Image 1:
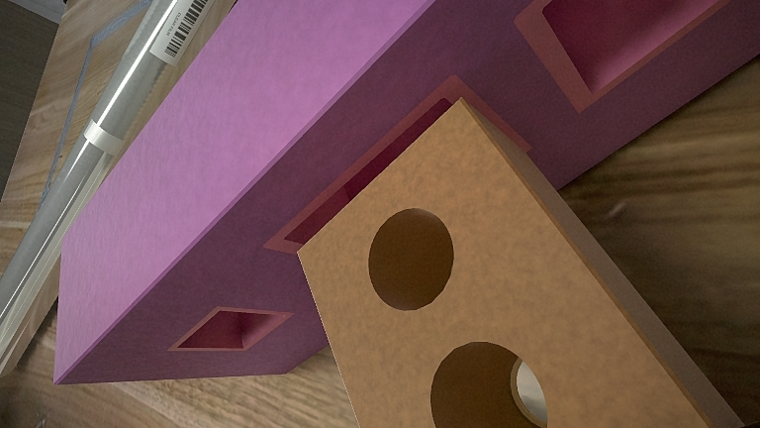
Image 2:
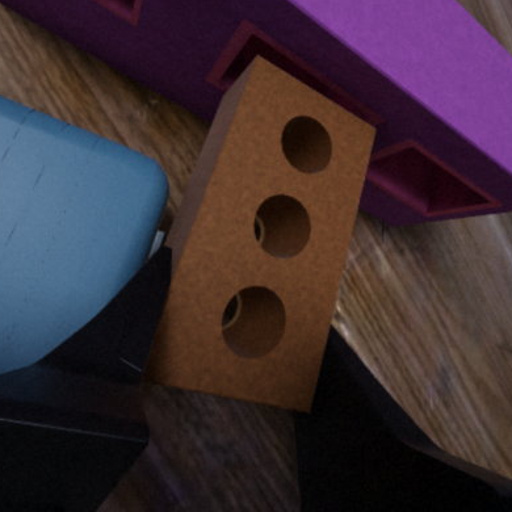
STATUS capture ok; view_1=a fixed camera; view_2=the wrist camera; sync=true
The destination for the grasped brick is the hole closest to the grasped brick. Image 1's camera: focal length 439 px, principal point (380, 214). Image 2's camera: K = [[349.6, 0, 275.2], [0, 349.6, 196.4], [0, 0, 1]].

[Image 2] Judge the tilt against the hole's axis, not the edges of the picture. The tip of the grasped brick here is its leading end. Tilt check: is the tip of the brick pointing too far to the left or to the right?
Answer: left

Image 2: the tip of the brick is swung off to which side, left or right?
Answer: left

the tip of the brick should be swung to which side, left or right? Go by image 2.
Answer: right

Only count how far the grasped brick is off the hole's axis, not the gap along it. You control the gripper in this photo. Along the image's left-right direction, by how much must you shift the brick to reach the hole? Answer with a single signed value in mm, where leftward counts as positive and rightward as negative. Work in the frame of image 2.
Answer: +4.0 mm

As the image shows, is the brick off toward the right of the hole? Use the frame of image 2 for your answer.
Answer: Yes

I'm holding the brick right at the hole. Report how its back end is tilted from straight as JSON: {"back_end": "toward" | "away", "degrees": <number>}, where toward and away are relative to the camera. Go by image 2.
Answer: {"back_end": "away", "degrees": 3}

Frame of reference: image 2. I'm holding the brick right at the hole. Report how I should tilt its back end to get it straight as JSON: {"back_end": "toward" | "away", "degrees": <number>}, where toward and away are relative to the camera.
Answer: {"back_end": "toward", "degrees": 3}

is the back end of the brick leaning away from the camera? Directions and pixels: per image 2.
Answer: yes
